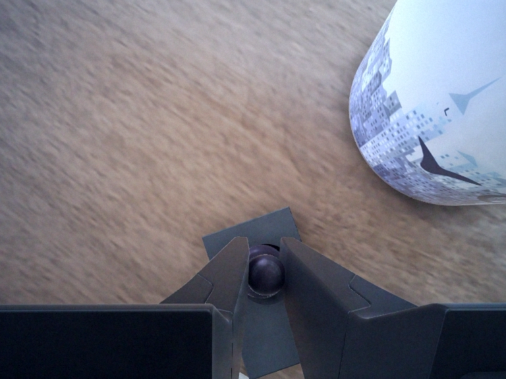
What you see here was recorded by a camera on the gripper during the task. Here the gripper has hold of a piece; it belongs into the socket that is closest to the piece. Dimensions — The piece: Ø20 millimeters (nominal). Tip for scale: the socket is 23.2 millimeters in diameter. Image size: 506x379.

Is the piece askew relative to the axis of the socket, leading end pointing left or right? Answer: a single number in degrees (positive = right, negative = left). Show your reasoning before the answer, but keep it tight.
Leading end at (261, 271)
30 mm back along its center line: (266, 275)
If it were straight, that would be at (259, 287)
The difference has a component of 7.7 px right
At about 3.41 px/mm, that's 7.7 / 3.41 = 2.3 mm
Its back end leans asin(2.3 / 30) = 4° that way, so its leading end points left
Final answer: -4
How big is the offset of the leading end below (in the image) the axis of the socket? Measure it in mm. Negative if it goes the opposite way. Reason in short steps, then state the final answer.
Leading end at (261, 271), socket at (266, 274)
Gap along the axis ≈ 1.3 mm
Pushed straight in, it lands at (261, 270)
Its miss has a component of 3.7 px up in the image
Scale that way ≈ 2.63 px/mm
Offset = 3.7 / 2.63 = 1.4 mm
Final answer: -1.4
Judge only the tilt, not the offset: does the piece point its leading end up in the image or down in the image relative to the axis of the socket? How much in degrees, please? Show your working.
Leading end at (261, 271)
30 mm back along its center line: (266, 275)
If it were straight, that would be at (259, 287)
The difference has a component of 12.1 px up in the image
At about 3.48 px/mm, that's 12.1 / 3.48 = 3.5 mm
Its back end leans asin(3.5 / 30) = 7° that way, so its leading end points down in the image
Final answer: Down, 7°
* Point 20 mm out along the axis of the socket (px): (266, 284)
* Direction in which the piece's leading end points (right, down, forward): [-0.03, 0.20, 0.98]
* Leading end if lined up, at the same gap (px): (266, 274)
